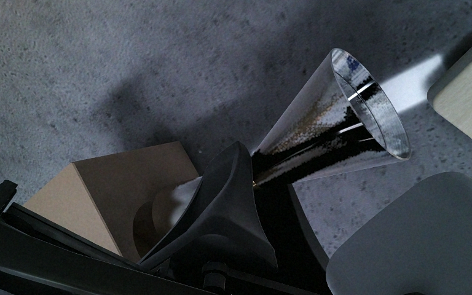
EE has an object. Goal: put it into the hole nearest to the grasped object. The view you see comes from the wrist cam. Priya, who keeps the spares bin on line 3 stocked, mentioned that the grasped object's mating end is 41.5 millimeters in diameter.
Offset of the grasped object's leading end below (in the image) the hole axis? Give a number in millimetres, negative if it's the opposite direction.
-4.2
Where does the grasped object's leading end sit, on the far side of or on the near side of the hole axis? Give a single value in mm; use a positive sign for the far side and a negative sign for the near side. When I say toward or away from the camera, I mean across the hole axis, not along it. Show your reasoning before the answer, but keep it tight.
Leading end at (185, 219), hole at (168, 239)
Gap along the axis ≈ 5.2 mm
Pushed straight in, it lands at (179, 223)
Its miss has a component of 17.5 px to the far side
Scale that way ≈ 1.29 px/mm
Offset = 17.5 / 1.29 = 13.6 mm
Final answer: 13.6
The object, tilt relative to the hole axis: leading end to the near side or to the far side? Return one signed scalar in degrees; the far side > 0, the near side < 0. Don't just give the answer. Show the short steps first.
Leading end at (185, 219)
50 mm back along its center line: (250, 178)
If it were straight, that would be at (258, 174)
The difference has a component of 7.5 px to the near side
At about 0.95 px/mm, that's 7.5 / 0.95 = 7.9 mm
Its back end leans asin(7.9 / 50) = 9° that way, so its leading end points to the far side
Final answer: 9
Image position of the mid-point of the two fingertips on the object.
(249, 166)
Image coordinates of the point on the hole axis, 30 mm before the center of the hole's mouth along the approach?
(210, 213)
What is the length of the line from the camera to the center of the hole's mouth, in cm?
19.3 cm
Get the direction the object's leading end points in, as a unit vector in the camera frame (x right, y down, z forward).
[-0.66, 0.48, 0.57]
